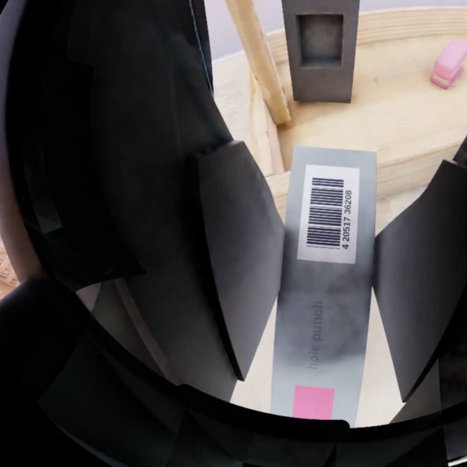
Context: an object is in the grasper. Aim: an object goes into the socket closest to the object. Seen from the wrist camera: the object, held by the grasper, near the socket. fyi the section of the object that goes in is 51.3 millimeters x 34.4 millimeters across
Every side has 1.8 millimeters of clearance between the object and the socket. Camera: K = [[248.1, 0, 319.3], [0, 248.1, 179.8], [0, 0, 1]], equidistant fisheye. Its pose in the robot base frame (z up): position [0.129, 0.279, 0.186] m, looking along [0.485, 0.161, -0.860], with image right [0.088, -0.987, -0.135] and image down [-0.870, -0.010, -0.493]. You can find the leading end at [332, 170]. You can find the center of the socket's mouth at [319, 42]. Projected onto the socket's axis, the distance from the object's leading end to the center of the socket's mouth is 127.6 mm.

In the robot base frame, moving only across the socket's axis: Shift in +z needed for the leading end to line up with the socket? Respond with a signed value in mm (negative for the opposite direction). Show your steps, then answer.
Move right ≈ -17.7 mm, along [0.00, -0.98, -0.21]
Move away from the camera ≈ 2.1 mm, along [0.00, 0.21, -0.98]
z: -17.7 × -0.21 + 2.1 × -0.98 = 1.7 mm
So: 1.7
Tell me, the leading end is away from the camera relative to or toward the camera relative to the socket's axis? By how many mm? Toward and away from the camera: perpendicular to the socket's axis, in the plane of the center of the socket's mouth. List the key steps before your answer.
Leading end at [332, 170], socket at [319, 42]
Gap along the axis ≈ 127.6 mm
Pushed straight in, it lands at [340, 42]
Its miss has a component of 2.1 px toward the camera
Scale that way ≈ 0.99 px/mm
Offset = 2.1 / 0.99 = 2.1 mm
So: toward, 2.1 mm
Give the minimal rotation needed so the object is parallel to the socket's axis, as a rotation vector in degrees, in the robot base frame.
[0, 9, 1]
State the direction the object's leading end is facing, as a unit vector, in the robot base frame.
[0.99, -0.03, 0.16]
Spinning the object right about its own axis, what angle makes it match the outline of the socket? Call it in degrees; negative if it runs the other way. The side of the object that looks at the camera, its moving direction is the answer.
-2
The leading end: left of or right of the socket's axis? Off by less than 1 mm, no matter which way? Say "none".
right
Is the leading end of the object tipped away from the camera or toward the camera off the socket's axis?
toward
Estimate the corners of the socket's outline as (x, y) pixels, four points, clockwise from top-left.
[295, 13], [343, 14], [341, 68], [299, 67]
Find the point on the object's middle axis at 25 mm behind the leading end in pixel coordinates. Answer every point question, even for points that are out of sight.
[328, 220]
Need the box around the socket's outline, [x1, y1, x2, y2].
[295, 13, 343, 68]
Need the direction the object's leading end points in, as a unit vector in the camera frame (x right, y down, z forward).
[0.09, -0.94, 0.33]
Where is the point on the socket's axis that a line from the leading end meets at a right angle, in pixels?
[297, 169]
